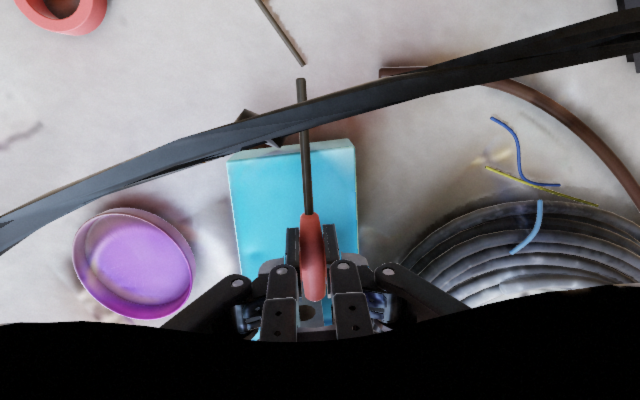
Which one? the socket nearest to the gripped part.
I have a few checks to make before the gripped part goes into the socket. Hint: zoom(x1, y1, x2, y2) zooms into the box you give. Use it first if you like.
zoom(220, 180, 390, 350)
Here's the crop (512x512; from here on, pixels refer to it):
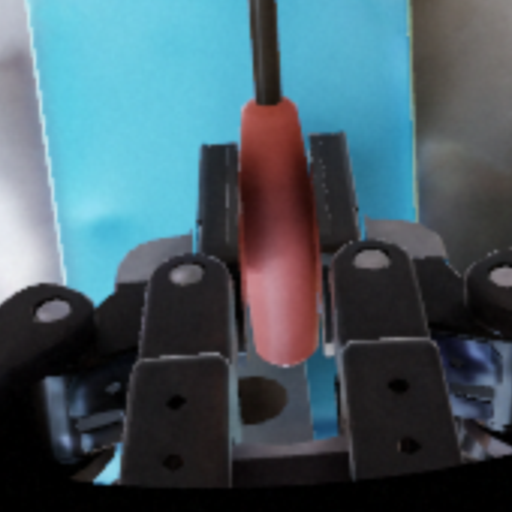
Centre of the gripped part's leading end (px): [287, 353]
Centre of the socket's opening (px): [249, 400]
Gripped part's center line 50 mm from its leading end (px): [270, 107]
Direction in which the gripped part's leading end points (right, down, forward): [0.06, 0.95, 0.31]
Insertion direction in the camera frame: [0.06, 0.94, 0.32]
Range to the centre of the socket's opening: 21.8 cm
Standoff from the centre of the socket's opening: 11.9 mm
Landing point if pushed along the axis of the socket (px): [291, 406]
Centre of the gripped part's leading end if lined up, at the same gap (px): [245, 347]
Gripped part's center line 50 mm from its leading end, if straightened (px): [268, 108]
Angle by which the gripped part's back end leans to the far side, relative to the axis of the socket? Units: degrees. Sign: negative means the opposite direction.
+1
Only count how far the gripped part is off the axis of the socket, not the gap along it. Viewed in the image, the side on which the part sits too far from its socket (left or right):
Right
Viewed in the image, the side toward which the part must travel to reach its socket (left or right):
Left
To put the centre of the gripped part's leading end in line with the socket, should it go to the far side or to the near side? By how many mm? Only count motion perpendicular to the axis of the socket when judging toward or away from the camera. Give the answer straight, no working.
Far side, 3.2 mm
